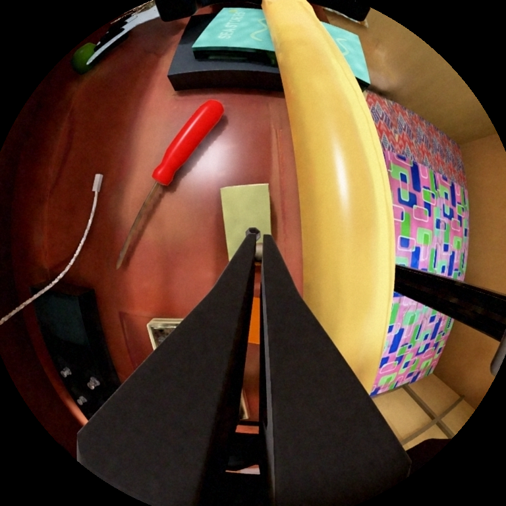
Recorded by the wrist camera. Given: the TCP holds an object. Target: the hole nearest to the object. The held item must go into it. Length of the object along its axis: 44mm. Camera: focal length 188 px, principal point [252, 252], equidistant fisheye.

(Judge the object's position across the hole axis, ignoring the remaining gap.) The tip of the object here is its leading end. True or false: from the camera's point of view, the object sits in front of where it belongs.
True

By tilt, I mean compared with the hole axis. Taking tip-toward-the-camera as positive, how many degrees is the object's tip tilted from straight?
-17.1 degrees

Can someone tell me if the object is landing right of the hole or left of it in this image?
It's landing right of it.

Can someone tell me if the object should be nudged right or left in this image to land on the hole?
It should be nudged left.
